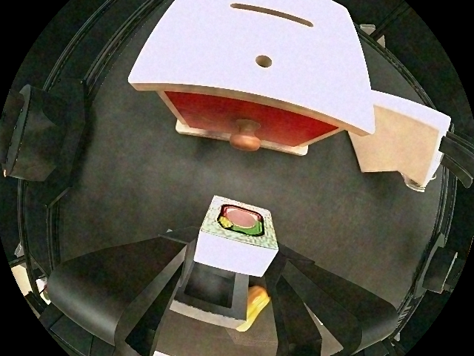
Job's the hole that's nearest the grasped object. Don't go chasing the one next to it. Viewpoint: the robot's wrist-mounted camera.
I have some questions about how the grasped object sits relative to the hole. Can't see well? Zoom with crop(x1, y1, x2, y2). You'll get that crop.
crop(120, 150, 320, 350)
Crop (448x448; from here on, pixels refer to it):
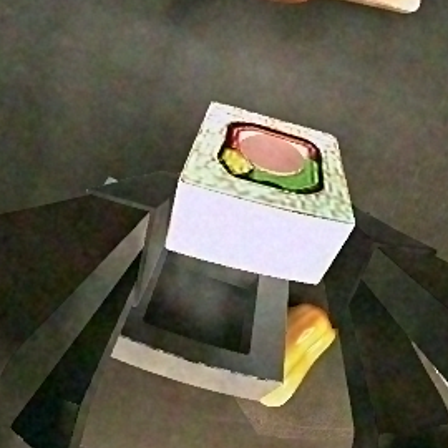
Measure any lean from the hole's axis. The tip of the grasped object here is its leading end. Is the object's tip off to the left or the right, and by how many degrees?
The right, 6°
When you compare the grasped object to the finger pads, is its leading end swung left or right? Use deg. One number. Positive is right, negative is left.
-2
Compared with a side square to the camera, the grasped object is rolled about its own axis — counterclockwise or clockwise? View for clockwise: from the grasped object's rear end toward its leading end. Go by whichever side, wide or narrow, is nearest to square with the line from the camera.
Counterclockwise
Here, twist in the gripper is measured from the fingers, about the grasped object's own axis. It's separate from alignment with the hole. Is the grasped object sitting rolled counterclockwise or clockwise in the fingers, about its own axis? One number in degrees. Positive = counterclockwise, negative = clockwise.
-2
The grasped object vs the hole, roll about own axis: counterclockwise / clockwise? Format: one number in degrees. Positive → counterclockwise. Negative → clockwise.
1
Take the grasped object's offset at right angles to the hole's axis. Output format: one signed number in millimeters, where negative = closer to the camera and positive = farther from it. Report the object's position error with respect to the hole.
-9
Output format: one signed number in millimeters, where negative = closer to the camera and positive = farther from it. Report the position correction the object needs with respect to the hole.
9
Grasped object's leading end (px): (249, 217)
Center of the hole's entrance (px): (206, 297)
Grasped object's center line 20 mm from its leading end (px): (271, 159)
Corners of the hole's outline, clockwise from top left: (171, 243), (259, 274), (249, 355), (142, 321)
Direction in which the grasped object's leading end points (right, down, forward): [-0.28, 0.90, 0.33]
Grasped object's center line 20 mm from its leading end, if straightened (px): (279, 163)
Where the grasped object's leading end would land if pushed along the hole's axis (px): (192, 312)
